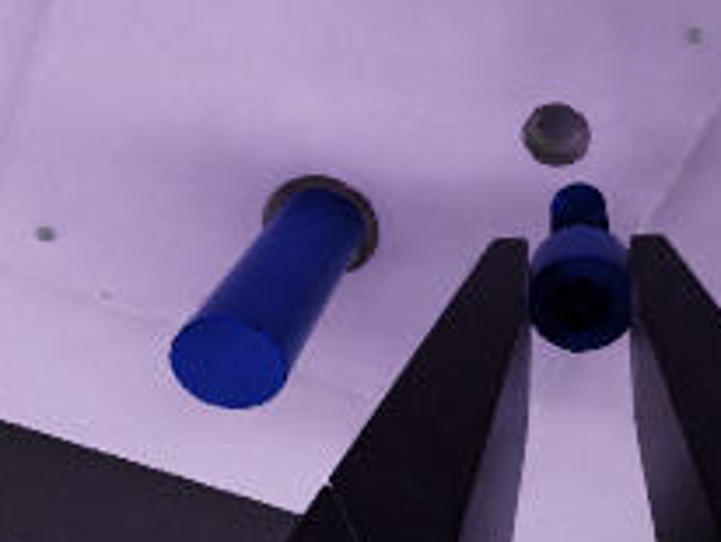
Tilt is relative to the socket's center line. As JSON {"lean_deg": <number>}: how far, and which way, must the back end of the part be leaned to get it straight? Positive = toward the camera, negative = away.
{"lean_deg": -3}

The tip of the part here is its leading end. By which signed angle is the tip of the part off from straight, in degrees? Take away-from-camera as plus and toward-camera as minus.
+3°

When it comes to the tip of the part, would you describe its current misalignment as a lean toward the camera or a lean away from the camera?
Away

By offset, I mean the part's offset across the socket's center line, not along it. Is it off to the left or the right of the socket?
right

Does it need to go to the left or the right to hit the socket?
left

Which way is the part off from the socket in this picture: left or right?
right
